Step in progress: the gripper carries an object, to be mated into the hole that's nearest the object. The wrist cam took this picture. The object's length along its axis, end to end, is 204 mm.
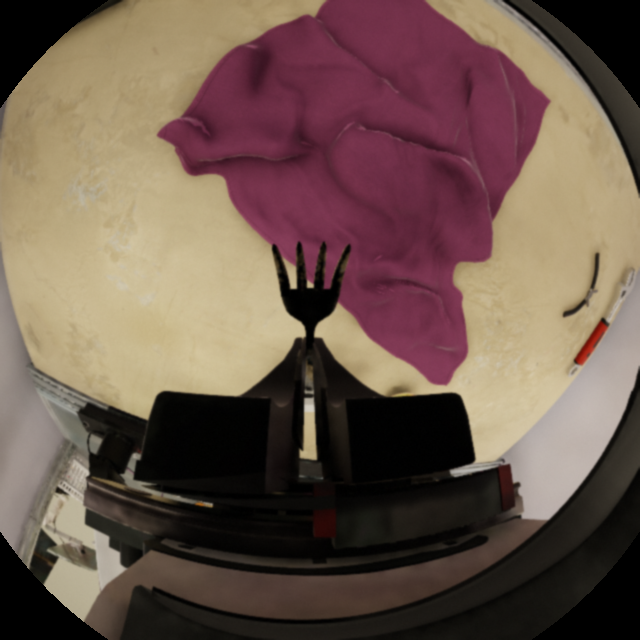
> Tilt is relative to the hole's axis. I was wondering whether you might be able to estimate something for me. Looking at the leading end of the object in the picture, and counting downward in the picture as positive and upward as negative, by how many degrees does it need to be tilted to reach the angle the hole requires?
+3°

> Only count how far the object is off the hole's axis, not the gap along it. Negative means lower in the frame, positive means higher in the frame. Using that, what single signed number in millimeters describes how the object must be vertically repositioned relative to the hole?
-4.8 mm

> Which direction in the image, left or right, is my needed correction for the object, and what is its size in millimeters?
Left, 1.7 mm

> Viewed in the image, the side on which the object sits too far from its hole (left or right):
Right

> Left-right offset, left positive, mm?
-1.7 mm
